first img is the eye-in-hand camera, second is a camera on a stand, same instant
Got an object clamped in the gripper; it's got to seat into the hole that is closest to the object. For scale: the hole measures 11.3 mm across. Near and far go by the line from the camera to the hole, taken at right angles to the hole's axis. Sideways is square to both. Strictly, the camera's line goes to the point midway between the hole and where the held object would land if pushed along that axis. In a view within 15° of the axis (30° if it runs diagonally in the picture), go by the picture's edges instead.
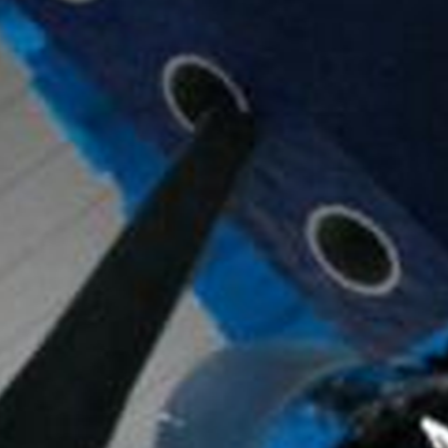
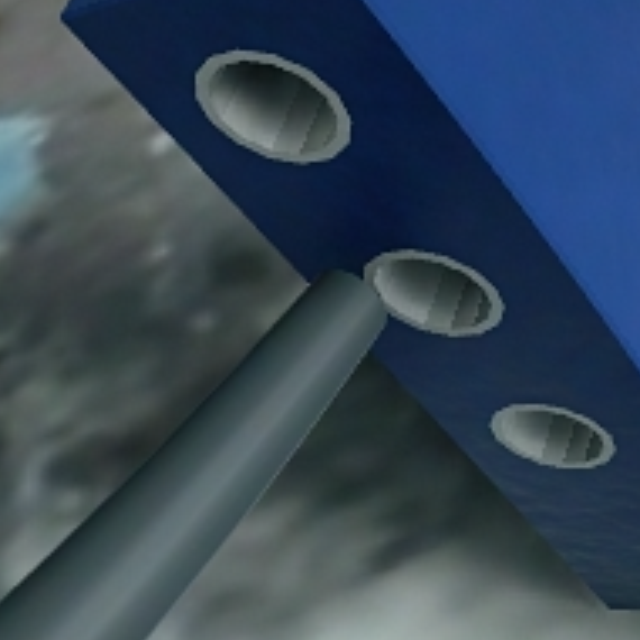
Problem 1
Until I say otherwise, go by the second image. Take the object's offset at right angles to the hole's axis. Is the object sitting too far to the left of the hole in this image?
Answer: Yes
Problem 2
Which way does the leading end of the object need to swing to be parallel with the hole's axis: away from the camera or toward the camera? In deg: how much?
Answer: Toward, 3°
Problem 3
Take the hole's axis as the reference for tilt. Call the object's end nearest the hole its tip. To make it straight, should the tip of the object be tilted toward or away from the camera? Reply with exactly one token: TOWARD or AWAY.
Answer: TOWARD
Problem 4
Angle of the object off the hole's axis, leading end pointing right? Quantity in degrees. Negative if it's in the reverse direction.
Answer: 14
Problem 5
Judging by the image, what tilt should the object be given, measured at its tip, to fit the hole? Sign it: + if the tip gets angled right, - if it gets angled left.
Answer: -14°
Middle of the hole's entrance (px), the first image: (205, 101)
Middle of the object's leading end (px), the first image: (231, 128)
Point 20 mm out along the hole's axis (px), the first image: (103, 192)
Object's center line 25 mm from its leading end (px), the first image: (148, 266)
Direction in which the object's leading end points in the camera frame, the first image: [0.43, -0.66, 0.61]
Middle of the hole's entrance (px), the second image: (432, 294)
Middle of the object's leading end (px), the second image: (351, 299)
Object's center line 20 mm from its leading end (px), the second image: (217, 463)
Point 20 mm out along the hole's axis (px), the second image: (357, 490)
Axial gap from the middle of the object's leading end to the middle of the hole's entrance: 3.6 mm
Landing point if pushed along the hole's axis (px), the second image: (364, 267)
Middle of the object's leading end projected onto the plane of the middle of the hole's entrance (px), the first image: (248, 112)
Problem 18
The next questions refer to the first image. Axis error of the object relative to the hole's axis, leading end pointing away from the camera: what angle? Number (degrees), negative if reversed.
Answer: 9
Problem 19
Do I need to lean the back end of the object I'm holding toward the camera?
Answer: No.
